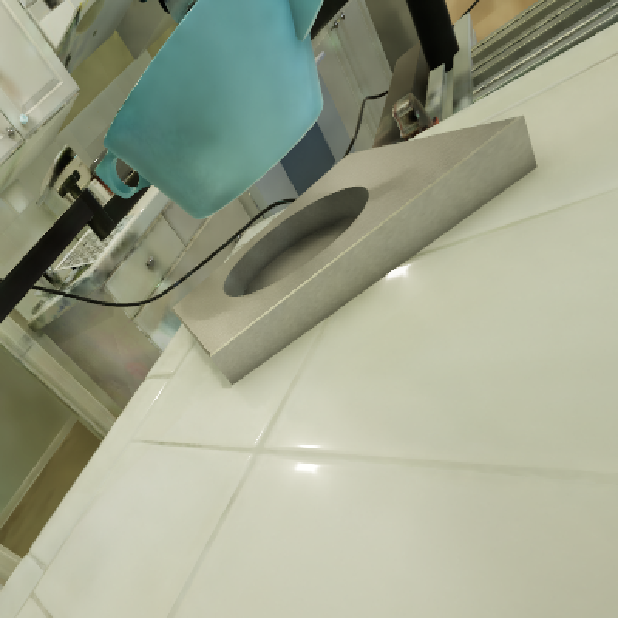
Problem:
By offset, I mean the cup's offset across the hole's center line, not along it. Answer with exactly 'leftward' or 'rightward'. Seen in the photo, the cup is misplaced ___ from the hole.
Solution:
rightward

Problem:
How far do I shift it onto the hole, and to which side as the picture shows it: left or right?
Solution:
4.1 mm to the left

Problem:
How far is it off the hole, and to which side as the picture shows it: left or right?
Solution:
4.1 mm to the right

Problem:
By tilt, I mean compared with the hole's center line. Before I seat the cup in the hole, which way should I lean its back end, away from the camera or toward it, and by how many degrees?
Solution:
Toward the camera, by 2 degrees.

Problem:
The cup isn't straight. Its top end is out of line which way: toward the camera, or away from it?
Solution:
away
